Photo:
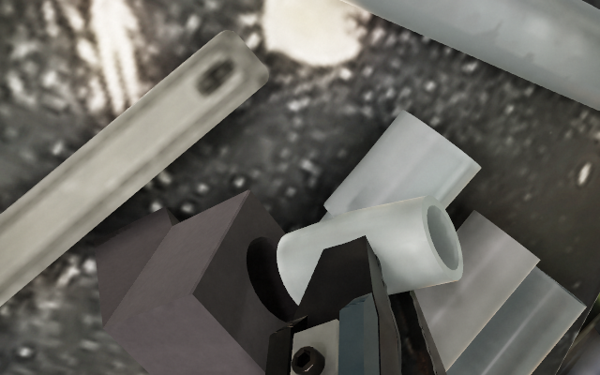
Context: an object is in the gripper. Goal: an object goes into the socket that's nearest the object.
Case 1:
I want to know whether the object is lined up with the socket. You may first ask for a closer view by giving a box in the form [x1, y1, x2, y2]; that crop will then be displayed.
[190, 35, 530, 375]
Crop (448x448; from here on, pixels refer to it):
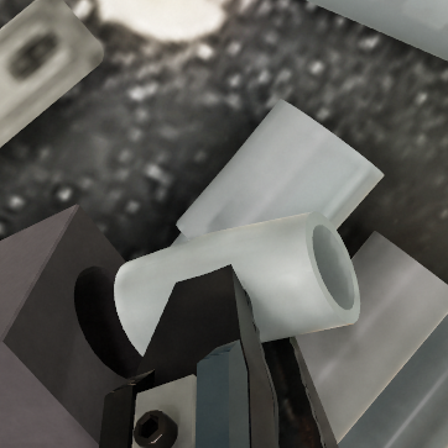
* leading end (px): (149, 314)
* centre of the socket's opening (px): (115, 323)
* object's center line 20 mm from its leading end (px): (243, 290)
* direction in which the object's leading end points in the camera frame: [-0.79, 0.28, 0.55]
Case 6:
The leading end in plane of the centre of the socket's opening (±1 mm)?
no
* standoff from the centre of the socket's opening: 6.6 mm
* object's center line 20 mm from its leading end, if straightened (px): (241, 280)
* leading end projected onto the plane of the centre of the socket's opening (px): (122, 324)
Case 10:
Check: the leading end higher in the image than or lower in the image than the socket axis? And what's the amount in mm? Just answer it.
0.6 mm lower
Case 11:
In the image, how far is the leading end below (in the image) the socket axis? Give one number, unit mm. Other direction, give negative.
0.6
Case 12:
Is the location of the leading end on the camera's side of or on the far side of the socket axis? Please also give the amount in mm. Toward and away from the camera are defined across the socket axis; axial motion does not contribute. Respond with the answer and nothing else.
1.8 mm to the far side
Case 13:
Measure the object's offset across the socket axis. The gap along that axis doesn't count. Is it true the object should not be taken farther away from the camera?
Yes
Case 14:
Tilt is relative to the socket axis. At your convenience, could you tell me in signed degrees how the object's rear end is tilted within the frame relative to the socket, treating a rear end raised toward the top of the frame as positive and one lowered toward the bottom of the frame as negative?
-4.5°
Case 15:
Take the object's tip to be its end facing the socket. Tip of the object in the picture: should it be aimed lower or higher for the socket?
lower
